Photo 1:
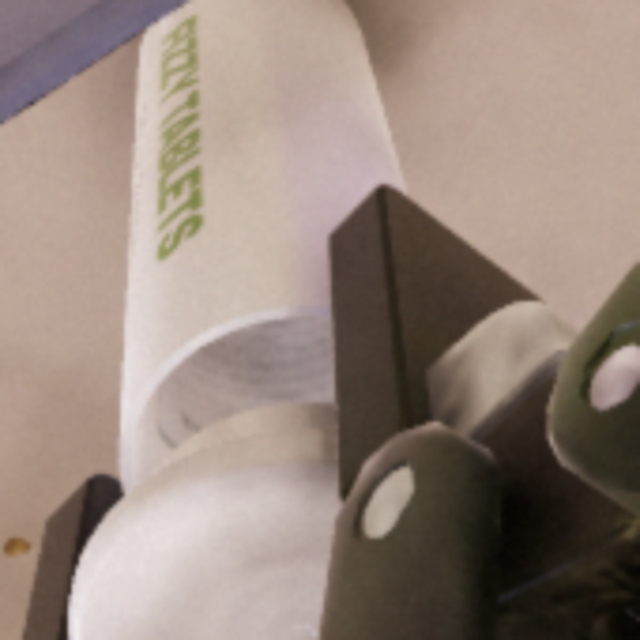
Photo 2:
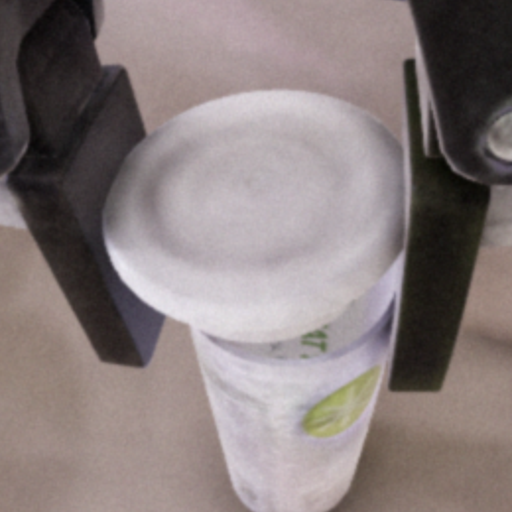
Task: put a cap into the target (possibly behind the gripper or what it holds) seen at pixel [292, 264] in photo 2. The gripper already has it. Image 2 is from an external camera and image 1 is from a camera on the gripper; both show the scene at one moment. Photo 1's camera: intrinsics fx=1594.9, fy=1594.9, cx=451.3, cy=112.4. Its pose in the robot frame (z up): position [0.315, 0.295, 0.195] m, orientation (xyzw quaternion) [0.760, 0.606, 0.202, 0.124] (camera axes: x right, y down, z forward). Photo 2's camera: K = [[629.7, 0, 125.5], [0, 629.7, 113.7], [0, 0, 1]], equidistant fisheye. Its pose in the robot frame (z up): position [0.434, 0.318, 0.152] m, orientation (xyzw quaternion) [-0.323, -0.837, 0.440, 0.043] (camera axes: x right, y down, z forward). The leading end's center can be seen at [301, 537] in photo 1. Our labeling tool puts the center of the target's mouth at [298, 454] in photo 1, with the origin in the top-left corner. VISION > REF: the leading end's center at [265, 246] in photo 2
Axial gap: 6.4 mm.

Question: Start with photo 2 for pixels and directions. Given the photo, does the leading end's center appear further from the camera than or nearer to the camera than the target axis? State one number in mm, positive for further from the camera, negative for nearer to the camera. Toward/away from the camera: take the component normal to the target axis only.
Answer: -1.6
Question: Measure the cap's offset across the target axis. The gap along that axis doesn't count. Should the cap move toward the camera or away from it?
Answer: away
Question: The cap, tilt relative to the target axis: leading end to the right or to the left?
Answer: right
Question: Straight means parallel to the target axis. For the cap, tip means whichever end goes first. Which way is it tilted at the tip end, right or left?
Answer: right
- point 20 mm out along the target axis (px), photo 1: [317, 624]
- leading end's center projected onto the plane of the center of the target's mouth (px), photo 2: [268, 276]
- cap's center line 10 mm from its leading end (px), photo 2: [255, 186]
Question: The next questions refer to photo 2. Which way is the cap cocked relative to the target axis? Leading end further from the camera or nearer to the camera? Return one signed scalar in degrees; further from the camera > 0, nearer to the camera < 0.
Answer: -3
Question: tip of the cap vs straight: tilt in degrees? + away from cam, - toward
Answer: -3°
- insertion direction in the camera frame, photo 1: [-0.16, -0.43, 0.89]
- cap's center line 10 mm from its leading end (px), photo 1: [302, 627]
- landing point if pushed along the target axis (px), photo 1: [296, 488]
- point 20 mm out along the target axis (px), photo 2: [286, 152]
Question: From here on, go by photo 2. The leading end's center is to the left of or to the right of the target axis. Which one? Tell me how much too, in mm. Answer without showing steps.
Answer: left, 3.1 mm
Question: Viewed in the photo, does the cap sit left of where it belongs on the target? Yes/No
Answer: Yes
